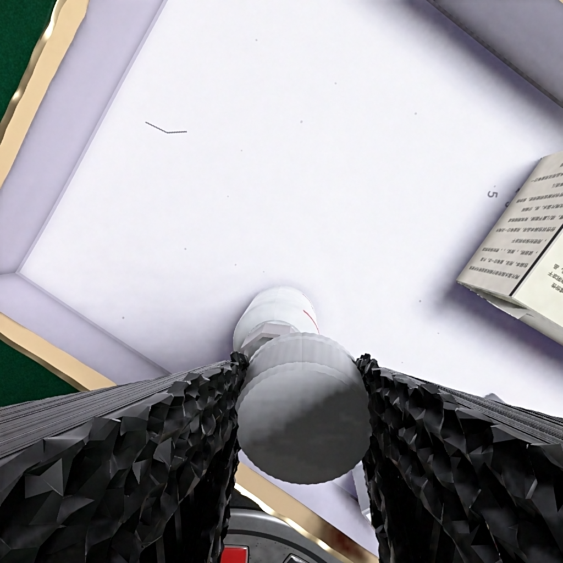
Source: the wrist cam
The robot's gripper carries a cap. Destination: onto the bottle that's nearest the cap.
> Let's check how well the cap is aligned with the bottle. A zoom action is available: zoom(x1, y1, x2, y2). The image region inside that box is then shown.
zoom(220, 270, 460, 510)
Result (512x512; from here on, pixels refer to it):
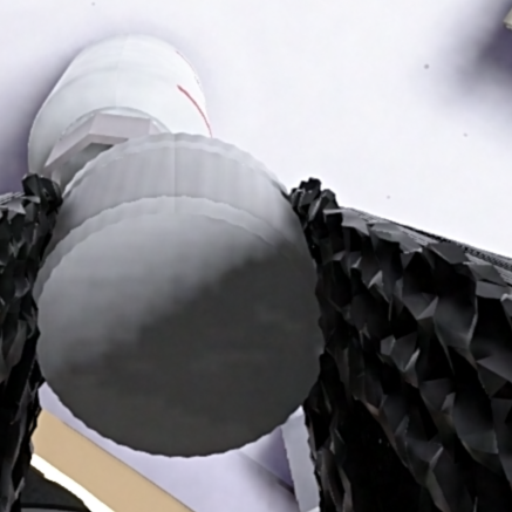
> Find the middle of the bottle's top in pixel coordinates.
(111, 204)
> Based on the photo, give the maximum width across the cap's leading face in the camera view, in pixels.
254 px
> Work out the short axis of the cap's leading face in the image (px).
223 px
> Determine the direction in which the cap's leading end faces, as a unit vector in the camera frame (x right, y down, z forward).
[0.07, -0.24, 0.97]
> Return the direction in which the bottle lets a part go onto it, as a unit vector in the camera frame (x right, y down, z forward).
[0.06, -0.16, 0.99]
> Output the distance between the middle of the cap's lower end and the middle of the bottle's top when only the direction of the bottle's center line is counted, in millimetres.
25.3 mm
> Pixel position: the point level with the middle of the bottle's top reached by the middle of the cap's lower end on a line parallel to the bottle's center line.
(173, 165)
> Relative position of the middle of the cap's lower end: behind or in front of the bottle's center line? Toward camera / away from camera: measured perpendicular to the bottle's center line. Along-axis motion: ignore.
In front
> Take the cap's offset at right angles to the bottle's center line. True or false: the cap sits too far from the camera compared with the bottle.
False
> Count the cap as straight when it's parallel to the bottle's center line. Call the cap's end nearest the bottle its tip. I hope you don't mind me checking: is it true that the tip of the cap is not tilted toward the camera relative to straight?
No
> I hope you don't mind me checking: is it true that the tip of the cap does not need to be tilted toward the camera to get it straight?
Yes
